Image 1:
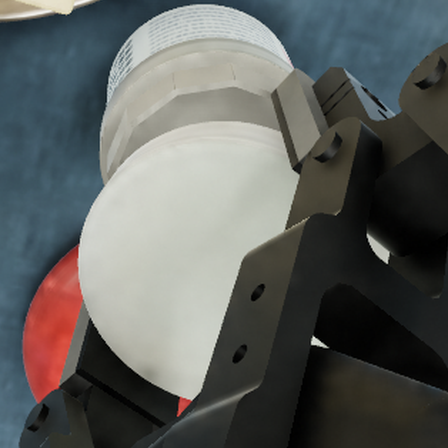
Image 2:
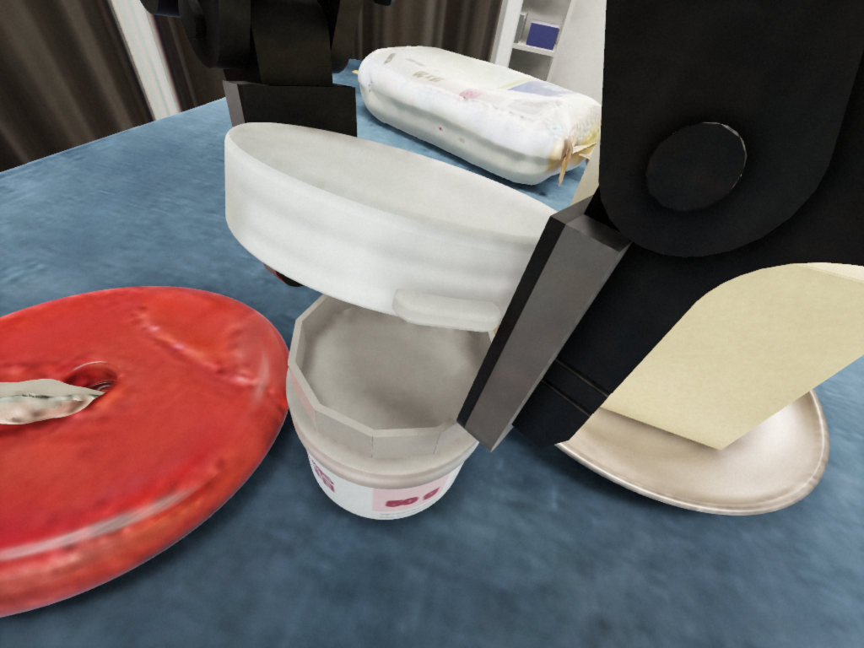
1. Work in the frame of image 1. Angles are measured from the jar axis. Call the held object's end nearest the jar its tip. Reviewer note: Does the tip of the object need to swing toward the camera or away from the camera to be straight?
The tip needs to swing 11° toward the camera.
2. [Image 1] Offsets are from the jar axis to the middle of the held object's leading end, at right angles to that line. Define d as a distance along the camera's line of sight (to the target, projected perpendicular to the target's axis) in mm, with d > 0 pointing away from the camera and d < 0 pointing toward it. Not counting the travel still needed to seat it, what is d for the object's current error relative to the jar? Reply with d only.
1
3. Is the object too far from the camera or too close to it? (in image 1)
Too far from the camera, by 1 mm.
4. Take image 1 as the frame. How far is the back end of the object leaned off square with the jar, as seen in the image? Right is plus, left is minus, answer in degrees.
-13°
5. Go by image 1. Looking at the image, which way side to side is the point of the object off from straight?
Right
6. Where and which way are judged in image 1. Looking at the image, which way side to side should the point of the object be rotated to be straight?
Left
